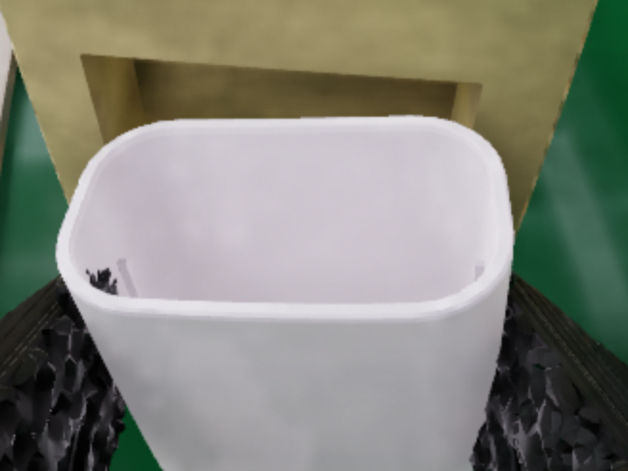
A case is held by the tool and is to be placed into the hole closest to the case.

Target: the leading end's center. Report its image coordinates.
(311, 241)

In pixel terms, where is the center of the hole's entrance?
(280, 183)

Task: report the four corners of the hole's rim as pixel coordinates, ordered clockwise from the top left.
(79, 53), (483, 83), (435, 276), (135, 249)

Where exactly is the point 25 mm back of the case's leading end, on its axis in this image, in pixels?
(293, 413)

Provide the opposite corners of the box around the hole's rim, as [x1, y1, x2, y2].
[79, 53, 483, 276]

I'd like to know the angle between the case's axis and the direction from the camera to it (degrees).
49.8°

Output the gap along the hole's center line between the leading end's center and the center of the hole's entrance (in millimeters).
7.9 mm

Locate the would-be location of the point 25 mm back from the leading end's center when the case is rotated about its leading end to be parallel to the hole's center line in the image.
(291, 426)

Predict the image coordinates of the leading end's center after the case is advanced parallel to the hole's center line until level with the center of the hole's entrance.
(316, 191)

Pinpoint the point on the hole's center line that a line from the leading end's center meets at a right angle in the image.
(273, 233)

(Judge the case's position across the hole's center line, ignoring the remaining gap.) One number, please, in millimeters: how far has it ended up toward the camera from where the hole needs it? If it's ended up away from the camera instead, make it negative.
-0.8 mm

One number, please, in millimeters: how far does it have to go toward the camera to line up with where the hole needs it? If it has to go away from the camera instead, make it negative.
+0.8 mm

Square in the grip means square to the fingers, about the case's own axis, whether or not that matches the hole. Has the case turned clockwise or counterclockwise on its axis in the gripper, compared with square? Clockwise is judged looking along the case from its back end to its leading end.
counterclockwise

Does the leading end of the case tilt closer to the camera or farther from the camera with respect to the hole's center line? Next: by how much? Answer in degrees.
farther, 8.9°

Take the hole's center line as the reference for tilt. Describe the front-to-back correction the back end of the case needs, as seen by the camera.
Leaning away from the camera

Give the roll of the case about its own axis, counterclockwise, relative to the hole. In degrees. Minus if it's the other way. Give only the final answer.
6.5

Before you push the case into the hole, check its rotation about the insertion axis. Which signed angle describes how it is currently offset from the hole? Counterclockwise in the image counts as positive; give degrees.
+6.5°
